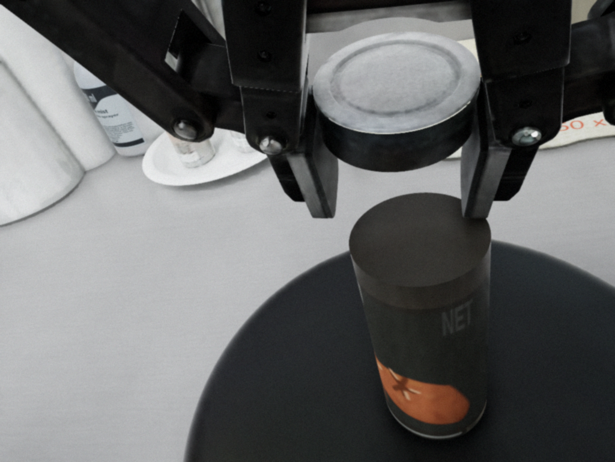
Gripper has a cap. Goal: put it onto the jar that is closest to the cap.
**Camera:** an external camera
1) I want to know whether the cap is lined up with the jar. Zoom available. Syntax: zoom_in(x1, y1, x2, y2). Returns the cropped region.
zoom_in(260, 10, 570, 320)
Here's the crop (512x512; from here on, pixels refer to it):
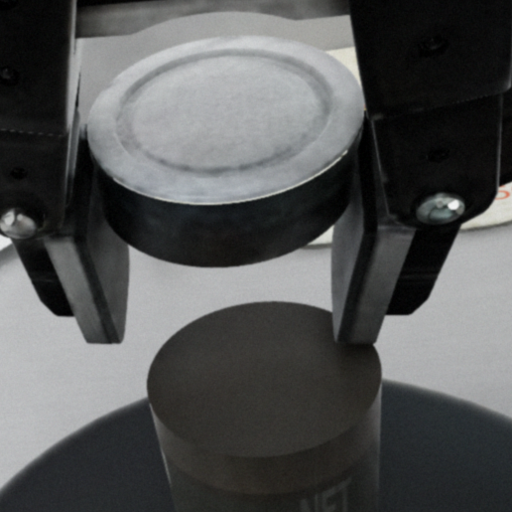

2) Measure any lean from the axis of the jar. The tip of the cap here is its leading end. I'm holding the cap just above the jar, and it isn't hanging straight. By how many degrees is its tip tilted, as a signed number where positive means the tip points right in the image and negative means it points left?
-4°

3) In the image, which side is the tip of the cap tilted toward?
Left

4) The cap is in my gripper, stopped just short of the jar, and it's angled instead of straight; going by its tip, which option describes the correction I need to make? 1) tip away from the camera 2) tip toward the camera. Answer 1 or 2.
2

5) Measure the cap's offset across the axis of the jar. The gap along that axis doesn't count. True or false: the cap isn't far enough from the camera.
False

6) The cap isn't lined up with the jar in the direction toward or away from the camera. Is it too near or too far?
Too far

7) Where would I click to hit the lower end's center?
(223, 178)

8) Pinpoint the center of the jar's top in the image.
(259, 369)

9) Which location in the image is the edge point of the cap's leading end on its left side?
(98, 192)

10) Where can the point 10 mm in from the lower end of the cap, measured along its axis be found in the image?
(221, 124)

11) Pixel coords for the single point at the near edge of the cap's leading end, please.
(231, 267)

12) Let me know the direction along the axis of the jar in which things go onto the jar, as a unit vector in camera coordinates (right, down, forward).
[0.24, 0.74, 0.63]

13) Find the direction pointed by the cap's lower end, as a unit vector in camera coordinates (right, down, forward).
[0.18, 0.62, 0.77]

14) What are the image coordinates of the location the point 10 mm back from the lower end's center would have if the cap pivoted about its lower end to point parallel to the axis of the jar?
(215, 119)
